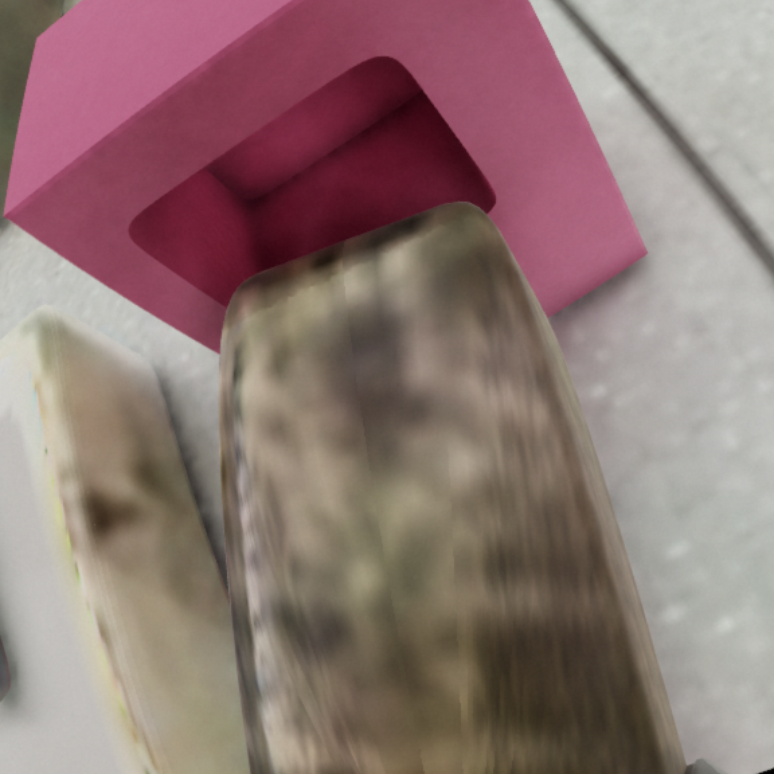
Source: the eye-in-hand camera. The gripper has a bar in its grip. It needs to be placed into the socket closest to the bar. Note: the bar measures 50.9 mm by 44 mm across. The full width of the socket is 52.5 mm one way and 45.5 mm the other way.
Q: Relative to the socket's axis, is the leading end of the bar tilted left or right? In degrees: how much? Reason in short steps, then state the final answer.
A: Leading end at [387, 280]
50 mm back along its center line: [439, 550]
If it were straight, that would be at [487, 530]
The difference has a component of 52.4 px left
At about 6.82 px/mm, that's 52.4 / 6.82 = 7.7 mm
Its rear end leans asin(7.7 / 50) = 9° that way, so its leading end points right
Final answer: Right, 9°

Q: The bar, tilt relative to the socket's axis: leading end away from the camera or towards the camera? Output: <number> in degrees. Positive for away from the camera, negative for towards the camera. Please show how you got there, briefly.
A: If it were straight, the bar would be seen about 53° from end-on
It's seen about 58° from end-on
Its rear end leans 58 - 53 = 5° away from the camera, so its leading end points towards the camera
Final answer: -5

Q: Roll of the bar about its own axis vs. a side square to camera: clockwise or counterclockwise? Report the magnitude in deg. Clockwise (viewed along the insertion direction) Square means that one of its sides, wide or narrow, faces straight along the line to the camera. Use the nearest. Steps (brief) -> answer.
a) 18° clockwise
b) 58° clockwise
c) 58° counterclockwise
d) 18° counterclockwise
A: Across its leading end, its midline runs from [288, 314] to [493, 241]
Square to the camera, that would run from [276, 298] to [497, 259]
So it's rolled about 18° counterclockwise
Final answer: d

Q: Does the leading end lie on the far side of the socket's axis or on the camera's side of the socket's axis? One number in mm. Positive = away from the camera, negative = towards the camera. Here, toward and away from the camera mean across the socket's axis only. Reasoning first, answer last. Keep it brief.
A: Leading end at [387, 280], socket at [323, 218]
Gap along the axis ≈ 3.8 mm
Pushed straight in, it lands at [381, 264]
Its miss has a component of 62.6 px away from the camera
Scale that way ≈ 3.65 px/mm
Offset = 62.6 / 3.65 = 17.2 mm
Final answer: 17.2

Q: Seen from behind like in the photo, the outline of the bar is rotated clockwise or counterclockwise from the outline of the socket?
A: clockwise

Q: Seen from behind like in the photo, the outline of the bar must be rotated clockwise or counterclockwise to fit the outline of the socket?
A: counterclockwise

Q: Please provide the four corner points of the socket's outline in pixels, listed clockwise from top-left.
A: [113, 230], [388, 42], [505, 204], [278, 341]

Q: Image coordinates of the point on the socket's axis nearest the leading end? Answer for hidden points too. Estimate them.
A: [328, 235]
